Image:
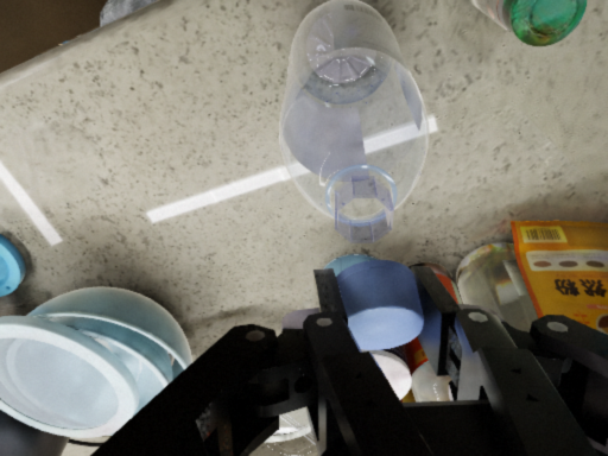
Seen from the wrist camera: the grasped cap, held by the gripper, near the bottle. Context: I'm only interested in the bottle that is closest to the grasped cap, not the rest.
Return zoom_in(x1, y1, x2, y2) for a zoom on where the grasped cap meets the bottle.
zoom_in(270, 160, 460, 350)
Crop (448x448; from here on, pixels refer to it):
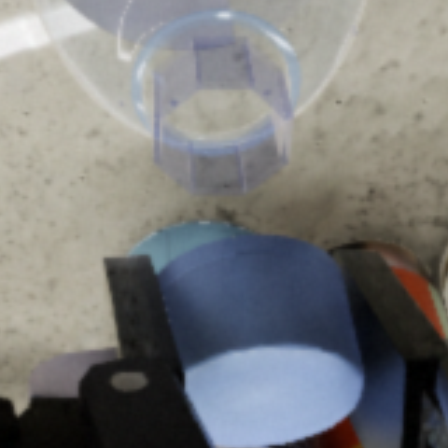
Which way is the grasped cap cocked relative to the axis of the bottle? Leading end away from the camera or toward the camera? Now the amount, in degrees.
toward, 13°
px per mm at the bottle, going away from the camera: 4.9
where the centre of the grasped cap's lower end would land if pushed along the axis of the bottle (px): (230, 187)
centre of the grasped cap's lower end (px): (244, 293)
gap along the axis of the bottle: 26.8 mm
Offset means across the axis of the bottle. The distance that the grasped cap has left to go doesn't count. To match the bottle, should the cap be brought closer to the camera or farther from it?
Closer
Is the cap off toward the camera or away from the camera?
away from the camera
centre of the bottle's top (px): (222, 140)
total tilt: 13°
